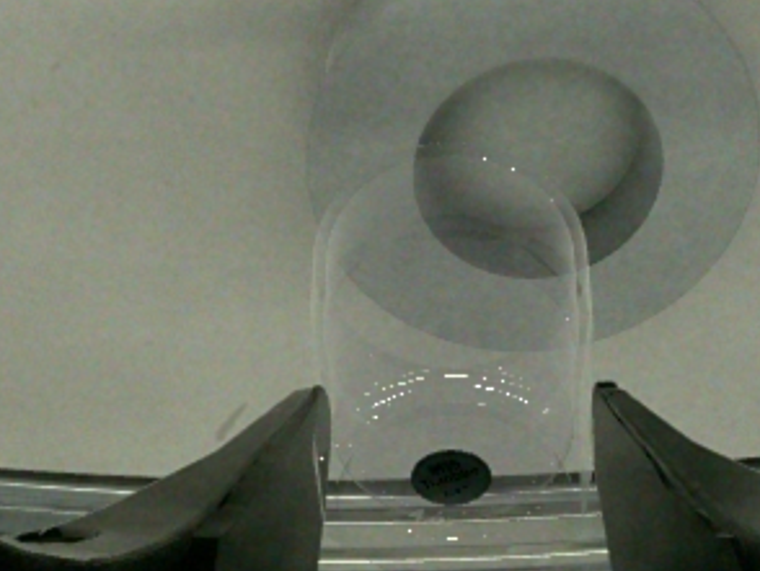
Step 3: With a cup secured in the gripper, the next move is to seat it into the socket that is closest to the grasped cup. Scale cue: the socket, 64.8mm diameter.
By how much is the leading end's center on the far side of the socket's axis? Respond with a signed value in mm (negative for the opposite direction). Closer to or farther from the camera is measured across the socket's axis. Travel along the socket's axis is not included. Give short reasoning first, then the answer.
Leading end at [450, 269], socket at [539, 176]
Gap along the axis ≈ 28.1 mm
Pushed straight in, it lands at [448, 206]
Its miss has a component of 17.9 px to the far side
Scale that way ≈ 3.34 px/mm
Offset = 17.9 / 3.34 = 5.4 mm
Final answer: 5.4
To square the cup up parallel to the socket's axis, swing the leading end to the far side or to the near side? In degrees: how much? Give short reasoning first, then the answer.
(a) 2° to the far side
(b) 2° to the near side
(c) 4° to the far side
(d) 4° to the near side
If it were straight, the cup would be seen about 36° from end-on
It's seen about 32° from end-on
Its back end leans 36 - 32 = 4° to the near side, so its leading end points to the far side
Final answer: d
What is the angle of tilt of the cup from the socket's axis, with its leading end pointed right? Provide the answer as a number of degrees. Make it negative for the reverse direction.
0
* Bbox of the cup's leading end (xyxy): [313, 143, 586, 376]
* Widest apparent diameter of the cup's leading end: 274 px
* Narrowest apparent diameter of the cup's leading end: 233 px
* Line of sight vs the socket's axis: 30°
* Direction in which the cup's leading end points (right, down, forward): [-0.01, -0.48, 0.88]
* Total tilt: 4°
